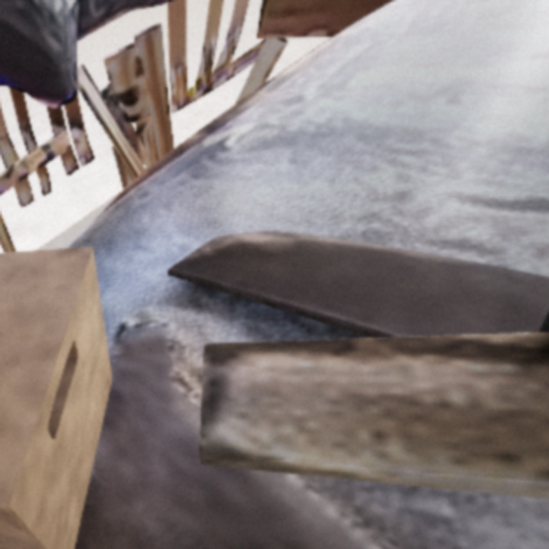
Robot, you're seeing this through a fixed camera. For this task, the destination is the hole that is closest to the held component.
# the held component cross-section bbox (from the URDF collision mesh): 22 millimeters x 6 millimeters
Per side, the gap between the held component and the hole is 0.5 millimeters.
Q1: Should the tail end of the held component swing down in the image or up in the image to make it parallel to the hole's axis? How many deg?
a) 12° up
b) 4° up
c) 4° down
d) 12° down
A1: c

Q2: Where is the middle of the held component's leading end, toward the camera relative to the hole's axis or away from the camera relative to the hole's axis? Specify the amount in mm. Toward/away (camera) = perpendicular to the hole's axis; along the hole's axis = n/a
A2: Toward, 5 mm

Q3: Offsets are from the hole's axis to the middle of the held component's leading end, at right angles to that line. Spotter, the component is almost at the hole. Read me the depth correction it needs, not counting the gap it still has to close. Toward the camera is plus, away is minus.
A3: -5 mm

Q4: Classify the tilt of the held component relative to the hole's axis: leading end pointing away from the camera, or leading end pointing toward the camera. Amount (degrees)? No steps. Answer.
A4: Away, 4°

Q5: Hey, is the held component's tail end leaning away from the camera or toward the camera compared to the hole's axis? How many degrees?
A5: Toward, 4°
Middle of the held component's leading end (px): (202, 399)
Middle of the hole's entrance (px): (64, 387)
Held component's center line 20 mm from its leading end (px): (353, 404)
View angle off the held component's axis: 88°
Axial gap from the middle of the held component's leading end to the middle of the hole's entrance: 26 mm
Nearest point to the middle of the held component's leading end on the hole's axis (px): (201, 399)
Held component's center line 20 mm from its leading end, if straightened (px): (349, 413)
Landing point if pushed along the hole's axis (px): (56, 386)
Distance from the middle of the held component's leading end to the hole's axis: 5 mm
